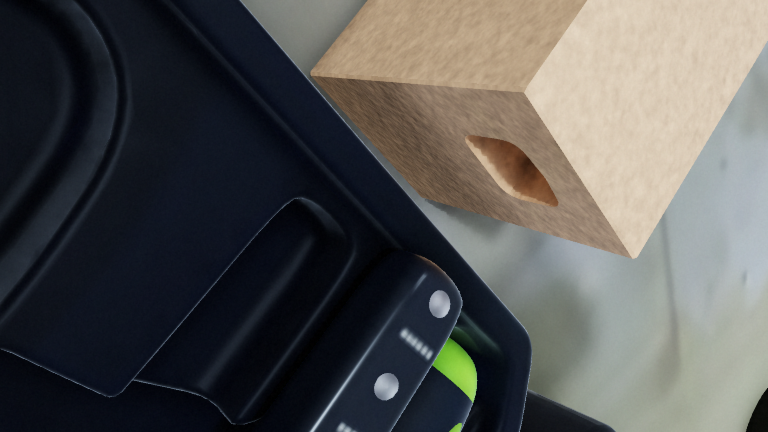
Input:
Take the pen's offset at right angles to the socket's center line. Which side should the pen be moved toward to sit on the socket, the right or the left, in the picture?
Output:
right
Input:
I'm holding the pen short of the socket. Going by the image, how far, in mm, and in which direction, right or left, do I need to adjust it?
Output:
2 mm, right
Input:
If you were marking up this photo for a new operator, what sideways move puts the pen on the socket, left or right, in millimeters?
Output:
Right, 2 mm
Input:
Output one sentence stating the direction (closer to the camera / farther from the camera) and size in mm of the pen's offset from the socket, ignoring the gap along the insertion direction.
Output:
The pen is 2 mm farther from the camera.
